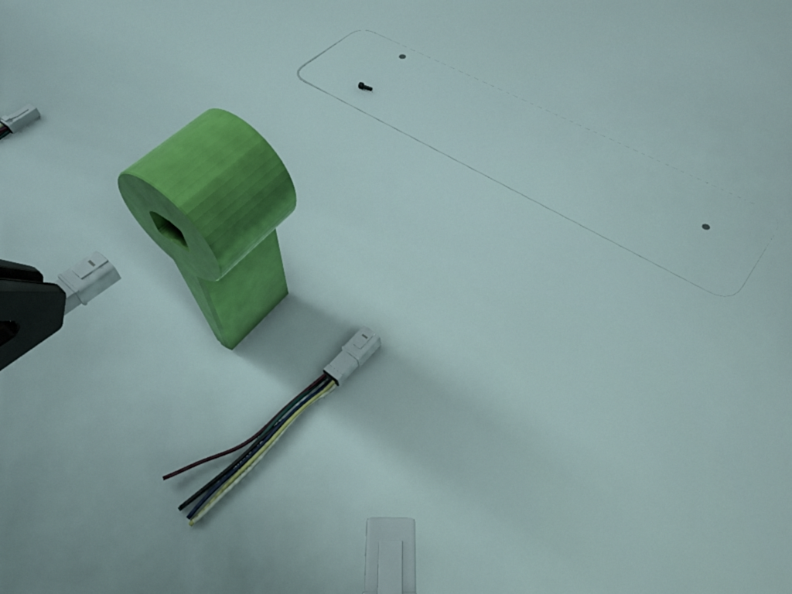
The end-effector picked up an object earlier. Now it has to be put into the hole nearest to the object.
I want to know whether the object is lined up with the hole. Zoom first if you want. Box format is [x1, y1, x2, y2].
[60, 130, 260, 330]
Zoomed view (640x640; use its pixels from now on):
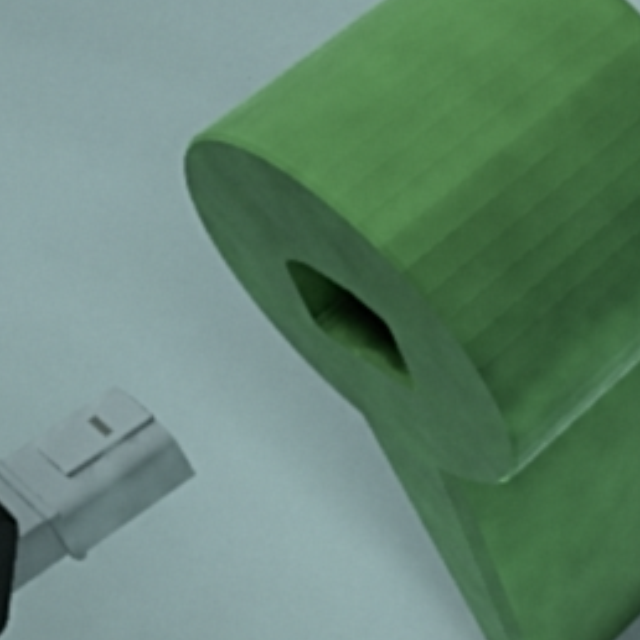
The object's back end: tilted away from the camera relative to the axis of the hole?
Yes
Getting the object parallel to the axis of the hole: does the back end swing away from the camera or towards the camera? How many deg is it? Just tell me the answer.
5 deg towards
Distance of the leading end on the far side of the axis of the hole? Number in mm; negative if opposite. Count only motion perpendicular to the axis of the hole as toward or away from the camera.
+7
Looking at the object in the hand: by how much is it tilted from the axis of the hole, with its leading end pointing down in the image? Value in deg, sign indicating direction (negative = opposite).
+6
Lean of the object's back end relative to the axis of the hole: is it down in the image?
No
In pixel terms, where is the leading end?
(156, 426)
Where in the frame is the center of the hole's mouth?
(348, 320)
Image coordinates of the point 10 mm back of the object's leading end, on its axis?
(68, 484)
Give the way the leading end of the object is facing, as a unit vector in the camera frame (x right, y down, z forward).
[0.68, -0.60, 0.42]
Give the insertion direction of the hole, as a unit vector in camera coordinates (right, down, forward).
[0.58, -0.67, 0.46]
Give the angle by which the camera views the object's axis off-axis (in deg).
83
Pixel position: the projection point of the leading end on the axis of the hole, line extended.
(196, 445)
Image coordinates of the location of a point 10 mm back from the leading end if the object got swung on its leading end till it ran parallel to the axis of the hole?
(76, 490)
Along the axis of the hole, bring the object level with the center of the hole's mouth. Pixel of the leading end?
(306, 305)
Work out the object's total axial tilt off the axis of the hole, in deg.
7
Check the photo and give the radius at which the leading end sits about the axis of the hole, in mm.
8
